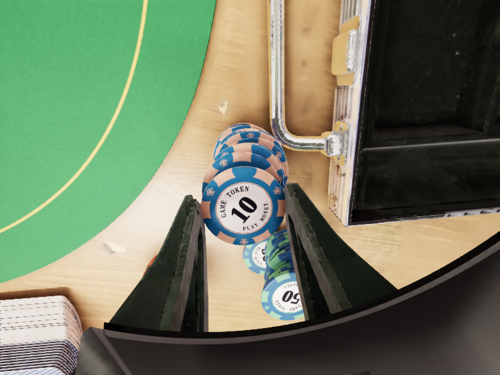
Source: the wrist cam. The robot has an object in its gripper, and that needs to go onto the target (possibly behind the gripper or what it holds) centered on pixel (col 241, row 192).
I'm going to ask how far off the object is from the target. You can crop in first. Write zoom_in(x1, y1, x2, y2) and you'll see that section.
zoom_in(180, 110, 340, 270)
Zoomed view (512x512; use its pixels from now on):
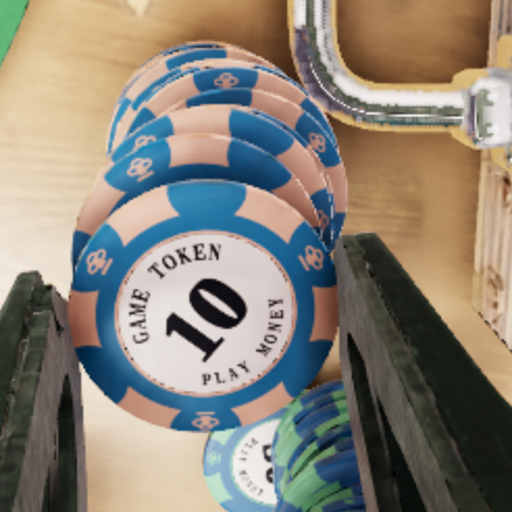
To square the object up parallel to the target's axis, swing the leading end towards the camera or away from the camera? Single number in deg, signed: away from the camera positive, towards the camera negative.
-1
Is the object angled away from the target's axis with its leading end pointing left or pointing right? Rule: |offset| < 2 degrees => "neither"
neither
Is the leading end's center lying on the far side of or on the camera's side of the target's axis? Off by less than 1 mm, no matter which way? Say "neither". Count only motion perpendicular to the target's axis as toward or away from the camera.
far side
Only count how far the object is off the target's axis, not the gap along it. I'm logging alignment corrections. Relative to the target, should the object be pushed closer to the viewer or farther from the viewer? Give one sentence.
It should be pushed closer to the viewer.
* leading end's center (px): (205, 307)
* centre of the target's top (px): (198, 262)
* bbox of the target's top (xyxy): [70, 138, 324, 373]
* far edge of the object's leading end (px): (221, 421)
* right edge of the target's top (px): (325, 244)
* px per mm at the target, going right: 6.4
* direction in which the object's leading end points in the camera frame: [-0.08, -0.34, 0.94]
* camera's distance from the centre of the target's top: 12.4 cm
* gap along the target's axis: 8.3 mm
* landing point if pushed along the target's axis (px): (202, 284)
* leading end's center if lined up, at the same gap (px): (201, 283)
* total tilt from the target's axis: 1 degree
